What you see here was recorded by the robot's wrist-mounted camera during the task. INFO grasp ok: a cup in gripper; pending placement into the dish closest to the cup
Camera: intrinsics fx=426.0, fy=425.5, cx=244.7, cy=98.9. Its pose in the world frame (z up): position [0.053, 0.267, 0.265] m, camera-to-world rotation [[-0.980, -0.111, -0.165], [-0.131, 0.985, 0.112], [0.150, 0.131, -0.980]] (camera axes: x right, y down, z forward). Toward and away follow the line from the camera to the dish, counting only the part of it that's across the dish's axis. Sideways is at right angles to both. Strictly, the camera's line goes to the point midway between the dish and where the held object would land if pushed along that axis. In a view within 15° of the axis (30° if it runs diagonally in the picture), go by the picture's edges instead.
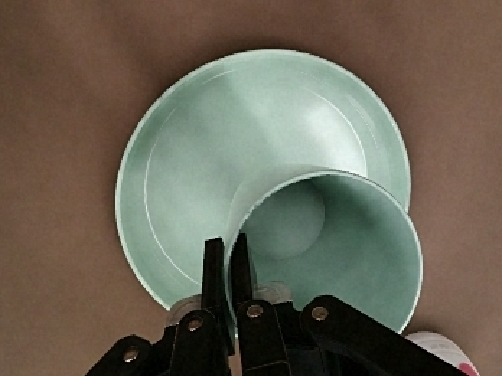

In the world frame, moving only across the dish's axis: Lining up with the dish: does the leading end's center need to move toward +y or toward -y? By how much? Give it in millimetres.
1 mm +y
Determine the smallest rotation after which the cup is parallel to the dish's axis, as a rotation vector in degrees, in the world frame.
[-7, -3, 0]
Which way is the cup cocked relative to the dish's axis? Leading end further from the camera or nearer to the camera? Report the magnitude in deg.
7 degrees further
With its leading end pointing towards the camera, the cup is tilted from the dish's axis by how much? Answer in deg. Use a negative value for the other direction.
-7
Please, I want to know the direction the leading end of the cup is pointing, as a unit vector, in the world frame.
[-0.05, 0.13, -0.99]
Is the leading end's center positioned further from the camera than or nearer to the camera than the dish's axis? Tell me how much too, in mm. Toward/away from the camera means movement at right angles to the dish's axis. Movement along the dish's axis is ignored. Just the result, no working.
1 mm nearer
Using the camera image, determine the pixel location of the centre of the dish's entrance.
(270, 200)
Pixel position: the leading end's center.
(280, 212)
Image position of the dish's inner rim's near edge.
(197, 74)
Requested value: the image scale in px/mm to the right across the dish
1.7
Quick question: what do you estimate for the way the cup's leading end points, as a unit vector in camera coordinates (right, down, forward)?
[-0.12, 0.00, 0.99]
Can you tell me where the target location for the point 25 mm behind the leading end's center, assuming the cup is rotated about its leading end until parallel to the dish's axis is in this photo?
(291, 232)
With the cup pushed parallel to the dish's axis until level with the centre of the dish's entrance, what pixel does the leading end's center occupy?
(271, 198)
